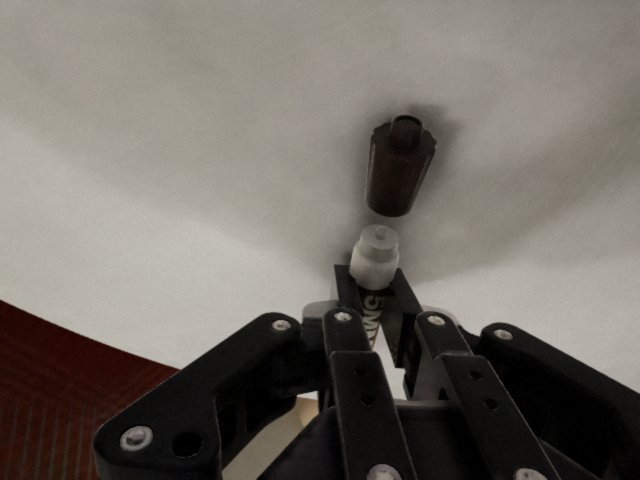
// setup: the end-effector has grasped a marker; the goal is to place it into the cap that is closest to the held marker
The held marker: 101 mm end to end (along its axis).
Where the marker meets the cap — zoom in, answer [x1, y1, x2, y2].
[280, 170, 460, 350]
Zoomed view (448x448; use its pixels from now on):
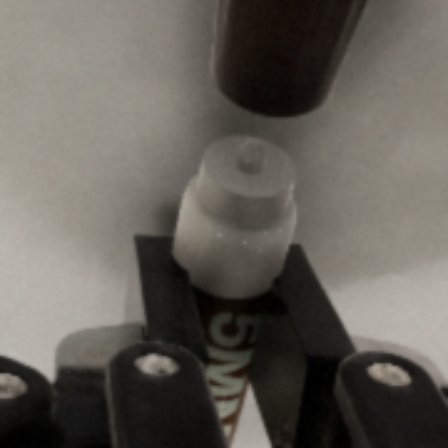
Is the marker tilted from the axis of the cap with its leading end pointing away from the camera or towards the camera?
Away
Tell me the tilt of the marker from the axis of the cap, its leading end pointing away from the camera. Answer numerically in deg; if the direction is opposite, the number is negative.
7
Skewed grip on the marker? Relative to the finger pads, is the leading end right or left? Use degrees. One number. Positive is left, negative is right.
0
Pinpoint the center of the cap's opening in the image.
(271, 76)
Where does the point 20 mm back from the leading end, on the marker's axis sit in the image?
(230, 246)
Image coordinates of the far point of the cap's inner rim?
(279, 41)
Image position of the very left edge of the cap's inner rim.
(216, 63)
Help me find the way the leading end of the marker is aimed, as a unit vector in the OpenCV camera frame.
[0.09, -0.75, -0.65]
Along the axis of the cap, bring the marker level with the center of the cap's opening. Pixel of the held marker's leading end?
(271, 76)
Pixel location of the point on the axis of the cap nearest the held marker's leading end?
(254, 144)
